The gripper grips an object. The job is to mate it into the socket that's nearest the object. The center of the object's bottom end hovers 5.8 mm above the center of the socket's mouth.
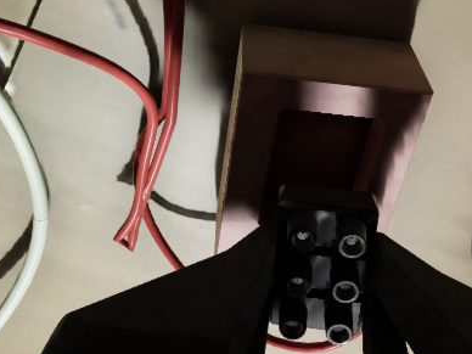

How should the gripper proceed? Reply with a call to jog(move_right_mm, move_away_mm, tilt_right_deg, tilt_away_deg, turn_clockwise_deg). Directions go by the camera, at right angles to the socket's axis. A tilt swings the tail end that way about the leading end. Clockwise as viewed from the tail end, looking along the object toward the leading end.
jog(1.9, -15.8, 3, 14, 4)
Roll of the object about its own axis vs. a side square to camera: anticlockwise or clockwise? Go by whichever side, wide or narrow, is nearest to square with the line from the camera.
clockwise
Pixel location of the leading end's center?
[320, 247]
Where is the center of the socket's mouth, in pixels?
[318, 176]
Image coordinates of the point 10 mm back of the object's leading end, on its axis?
[320, 271]
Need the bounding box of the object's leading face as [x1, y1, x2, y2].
[269, 180, 376, 309]
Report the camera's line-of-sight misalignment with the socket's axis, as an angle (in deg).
38.6°
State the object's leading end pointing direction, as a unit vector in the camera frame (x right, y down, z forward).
[0.08, -0.35, 0.93]
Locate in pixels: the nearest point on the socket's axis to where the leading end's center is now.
[321, 193]
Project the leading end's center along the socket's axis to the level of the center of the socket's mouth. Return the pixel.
[317, 229]
